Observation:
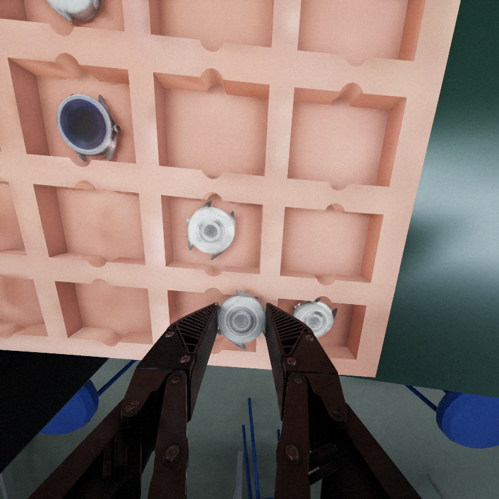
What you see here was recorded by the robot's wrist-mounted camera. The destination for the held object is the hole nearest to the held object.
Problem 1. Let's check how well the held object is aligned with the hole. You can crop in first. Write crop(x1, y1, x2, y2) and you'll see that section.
crop(100, 170, 330, 400)
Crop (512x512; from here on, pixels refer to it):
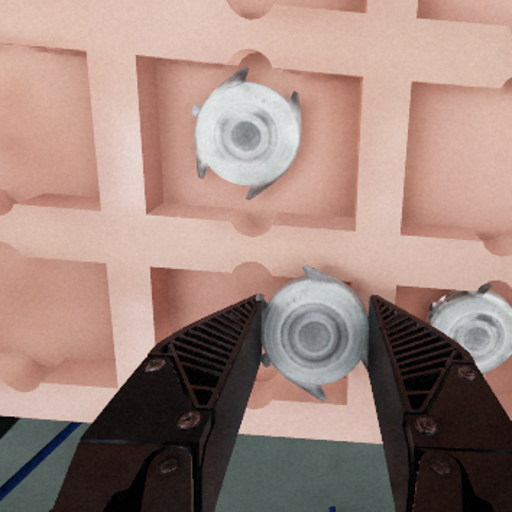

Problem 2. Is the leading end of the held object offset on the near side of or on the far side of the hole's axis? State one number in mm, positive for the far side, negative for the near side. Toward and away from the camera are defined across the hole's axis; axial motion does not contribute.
-17.7

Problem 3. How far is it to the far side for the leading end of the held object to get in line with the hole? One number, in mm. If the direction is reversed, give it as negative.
17.7

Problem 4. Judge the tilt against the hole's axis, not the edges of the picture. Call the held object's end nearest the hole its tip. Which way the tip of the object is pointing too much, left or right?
It points too much to the right.

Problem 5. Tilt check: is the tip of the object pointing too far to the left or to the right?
right

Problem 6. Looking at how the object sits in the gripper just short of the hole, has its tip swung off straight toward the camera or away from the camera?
Its tip has swung 10° away from the camera.

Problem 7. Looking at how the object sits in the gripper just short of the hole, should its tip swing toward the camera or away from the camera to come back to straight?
Its tip should swing 10° toward the camera.
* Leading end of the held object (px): (315, 324)
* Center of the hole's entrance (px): (253, 338)
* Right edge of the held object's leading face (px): (366, 334)
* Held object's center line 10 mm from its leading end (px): (314, 336)
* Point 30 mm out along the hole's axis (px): (235, 393)
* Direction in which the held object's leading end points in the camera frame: [0.00, -0.05, 1.00]
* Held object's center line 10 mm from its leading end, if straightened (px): (314, 340)
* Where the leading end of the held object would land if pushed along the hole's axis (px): (316, 312)
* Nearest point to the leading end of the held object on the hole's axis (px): (249, 351)
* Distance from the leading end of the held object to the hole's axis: 30.0 mm
